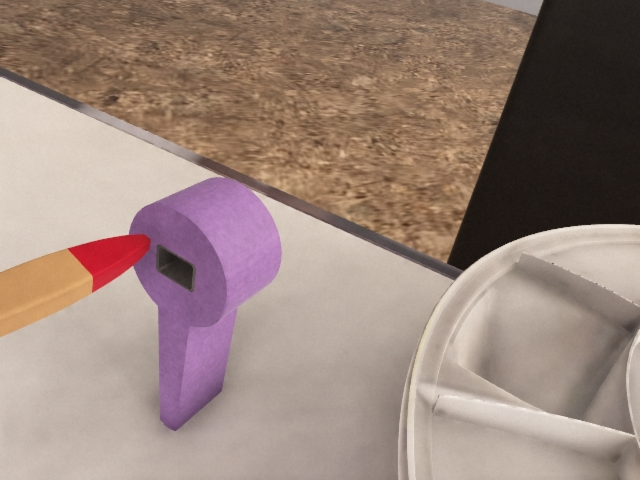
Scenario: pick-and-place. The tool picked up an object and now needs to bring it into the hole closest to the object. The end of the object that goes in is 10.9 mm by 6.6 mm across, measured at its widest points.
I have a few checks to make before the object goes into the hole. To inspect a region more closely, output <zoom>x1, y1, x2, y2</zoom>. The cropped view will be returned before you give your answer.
<zoom>10, 110, 240, 340</zoom>
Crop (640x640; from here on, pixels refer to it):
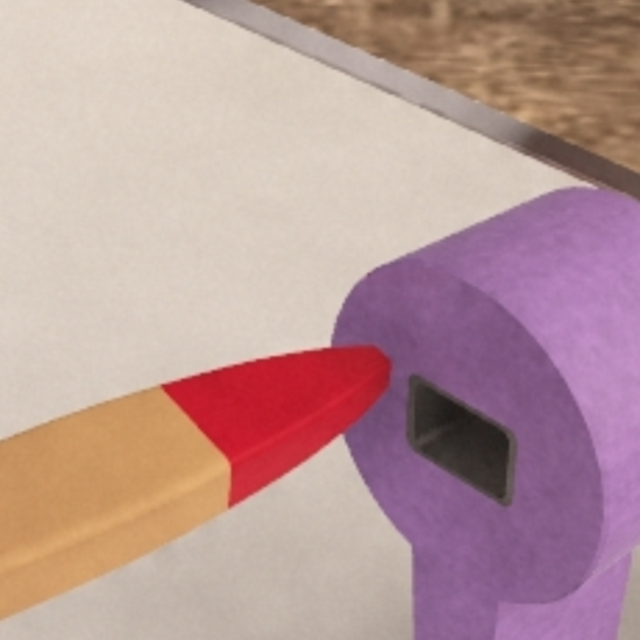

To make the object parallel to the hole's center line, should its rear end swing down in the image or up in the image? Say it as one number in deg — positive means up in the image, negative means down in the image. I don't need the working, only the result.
-3

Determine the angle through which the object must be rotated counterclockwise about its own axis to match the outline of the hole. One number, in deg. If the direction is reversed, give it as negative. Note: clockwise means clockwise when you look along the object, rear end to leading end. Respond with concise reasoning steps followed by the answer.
Across its leading end, its midline runs from (368, 354) to (394, 380)
Matched to the hole, that would run from (368, 357) to (394, 377)
So it's rolled about 11° clockwise
Answer: 11

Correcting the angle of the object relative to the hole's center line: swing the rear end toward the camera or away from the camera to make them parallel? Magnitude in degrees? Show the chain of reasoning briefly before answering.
If it were straight, the object would be seen about 55° from end-on
It's seen about 61° from end-on
Its rear end leans 61 - 55 = 6° away from the camera, so its leading end points toward the camera
Answer: Toward, 6°

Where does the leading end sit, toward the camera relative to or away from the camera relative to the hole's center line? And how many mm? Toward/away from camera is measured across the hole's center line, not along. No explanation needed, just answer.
Away, 0.4 mm
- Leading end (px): (381, 367)
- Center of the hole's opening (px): (460, 440)
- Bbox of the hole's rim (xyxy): [413, 379, 510, 501]
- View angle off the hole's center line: 54°
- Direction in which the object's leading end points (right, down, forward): [0.63, -0.35, 0.69]
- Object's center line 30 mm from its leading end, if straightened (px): (103, 506)
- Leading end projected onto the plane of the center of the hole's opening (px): (407, 353)
